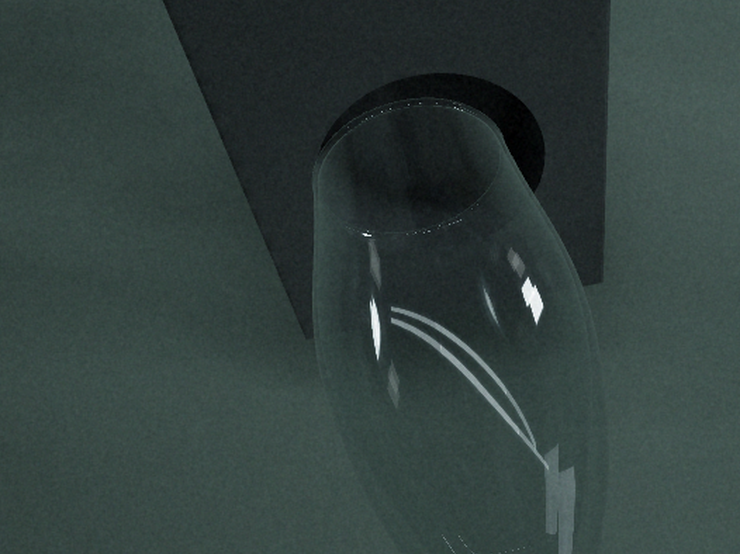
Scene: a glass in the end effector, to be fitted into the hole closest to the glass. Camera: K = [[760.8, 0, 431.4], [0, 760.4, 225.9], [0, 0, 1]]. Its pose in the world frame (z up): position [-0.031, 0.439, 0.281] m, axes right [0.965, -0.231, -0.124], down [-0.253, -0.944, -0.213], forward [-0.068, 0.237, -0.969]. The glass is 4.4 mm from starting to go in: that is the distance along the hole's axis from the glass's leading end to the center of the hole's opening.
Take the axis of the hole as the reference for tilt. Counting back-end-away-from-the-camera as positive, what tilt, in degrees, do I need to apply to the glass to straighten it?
-8 degrees

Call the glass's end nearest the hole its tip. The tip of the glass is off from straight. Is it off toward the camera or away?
toward

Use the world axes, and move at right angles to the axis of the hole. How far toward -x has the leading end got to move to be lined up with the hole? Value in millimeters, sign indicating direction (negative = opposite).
-4.9

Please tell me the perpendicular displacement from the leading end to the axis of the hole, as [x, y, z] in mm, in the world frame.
[4.9, -3.1, -4.8]

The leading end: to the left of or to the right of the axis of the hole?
Left

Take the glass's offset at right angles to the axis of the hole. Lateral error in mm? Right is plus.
-5.4 mm

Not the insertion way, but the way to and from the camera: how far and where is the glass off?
5.2 mm too close to the camera

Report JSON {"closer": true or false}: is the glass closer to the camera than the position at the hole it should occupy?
{"closer": true}

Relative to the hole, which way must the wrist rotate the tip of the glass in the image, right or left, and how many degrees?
Right, 3 degrees

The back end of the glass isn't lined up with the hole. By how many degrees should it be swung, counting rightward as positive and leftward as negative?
-3°

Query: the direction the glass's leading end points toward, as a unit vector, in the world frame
[-0.04, 0.91, -0.41]
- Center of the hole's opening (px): (432, 172)
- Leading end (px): (410, 172)
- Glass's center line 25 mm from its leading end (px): (430, 250)
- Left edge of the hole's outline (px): (319, 193)
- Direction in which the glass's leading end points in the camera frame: [-0.20, -0.76, 0.61]
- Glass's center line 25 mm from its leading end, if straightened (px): (422, 241)
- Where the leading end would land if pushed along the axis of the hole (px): (408, 161)
